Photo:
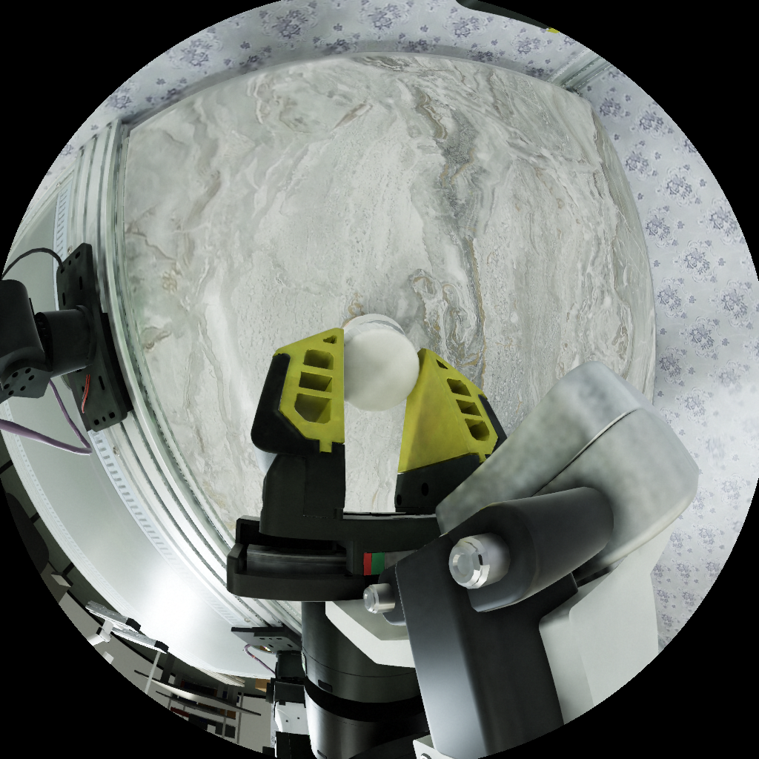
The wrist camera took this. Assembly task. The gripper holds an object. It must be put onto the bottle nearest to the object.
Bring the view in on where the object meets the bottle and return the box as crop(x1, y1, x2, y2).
crop(310, 270, 460, 420)
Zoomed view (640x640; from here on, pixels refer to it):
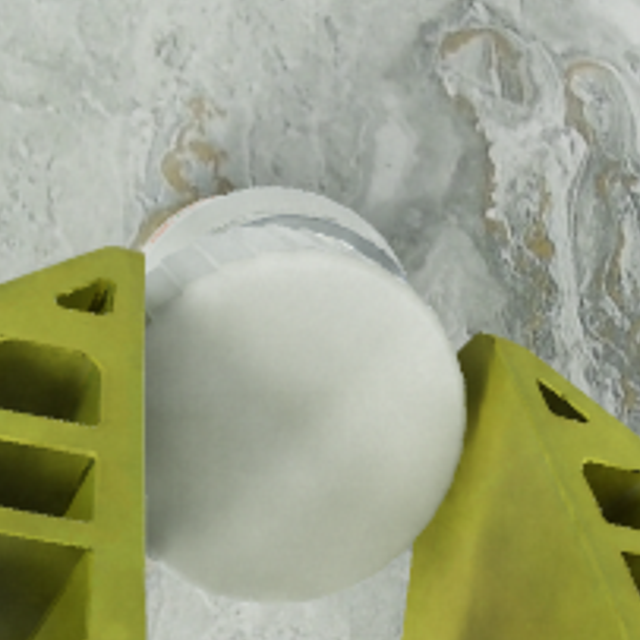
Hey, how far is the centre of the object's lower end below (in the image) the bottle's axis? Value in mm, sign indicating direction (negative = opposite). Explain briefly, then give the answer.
Leading end at (260, 397), bottle at (293, 353)
Gap along the axis ≈ 11.1 mm
Pushed straight on, it lands at (250, 383)
Its miss has a component of 29.9 px down in the image
Scale that way ≈ 7.7 px/mm
Offset = 29.9 / 7.7 = 3.9 mm
=> 3.9
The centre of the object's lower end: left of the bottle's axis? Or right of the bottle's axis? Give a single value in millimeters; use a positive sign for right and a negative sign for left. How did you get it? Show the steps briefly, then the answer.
Leading end at (260, 397), bottle at (293, 353)
Gap along the axis ≈ 11.1 mm
Pushed straight on, it lands at (250, 383)
Its miss has a component of 42.5 px left
Scale that way ≈ 7.72 px/mm
Offset = 42.5 / 7.72 = 5.5 mm
=> -5.5
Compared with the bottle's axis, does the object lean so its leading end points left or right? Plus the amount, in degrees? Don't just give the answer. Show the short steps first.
Leading end at (260, 397)
10 mm back along its center line: (281, 422)
If it were straight, that would be at (270, 411)
The difference has a component of 11.3 px right
At about 8.95 px/mm, that's 11.3 / 8.95 = 1.3 mm
Its tail end leans asin(1.3 / 10) = 7° that way, so its leading end points left
=> 7 degrees left
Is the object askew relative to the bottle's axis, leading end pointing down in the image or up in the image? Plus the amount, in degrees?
7 degrees up
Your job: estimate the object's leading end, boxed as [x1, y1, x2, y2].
[86, 225, 423, 555]
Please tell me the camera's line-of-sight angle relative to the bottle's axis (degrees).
11
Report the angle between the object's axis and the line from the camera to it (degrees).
21
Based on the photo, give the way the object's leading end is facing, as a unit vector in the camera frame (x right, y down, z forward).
[-0.27, -0.34, 0.90]
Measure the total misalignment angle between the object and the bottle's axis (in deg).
10
